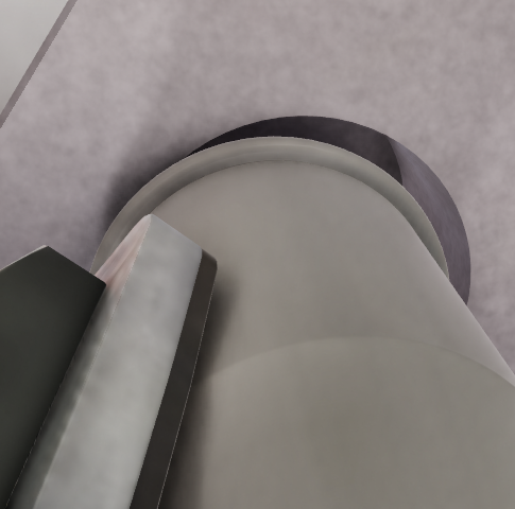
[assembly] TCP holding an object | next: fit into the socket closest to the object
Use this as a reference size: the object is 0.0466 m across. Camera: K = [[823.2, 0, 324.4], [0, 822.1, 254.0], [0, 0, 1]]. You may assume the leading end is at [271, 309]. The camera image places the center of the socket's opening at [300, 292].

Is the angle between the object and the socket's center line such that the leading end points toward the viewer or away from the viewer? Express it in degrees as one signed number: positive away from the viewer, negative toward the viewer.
0.4
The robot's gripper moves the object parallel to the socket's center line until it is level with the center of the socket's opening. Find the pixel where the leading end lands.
[269, 299]
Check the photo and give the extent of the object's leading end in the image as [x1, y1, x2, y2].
[89, 135, 442, 461]
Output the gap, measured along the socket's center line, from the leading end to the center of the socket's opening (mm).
3.2 mm
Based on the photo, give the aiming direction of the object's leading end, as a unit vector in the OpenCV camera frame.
[-0.16, -0.34, 0.93]
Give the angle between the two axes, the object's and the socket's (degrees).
0.5°
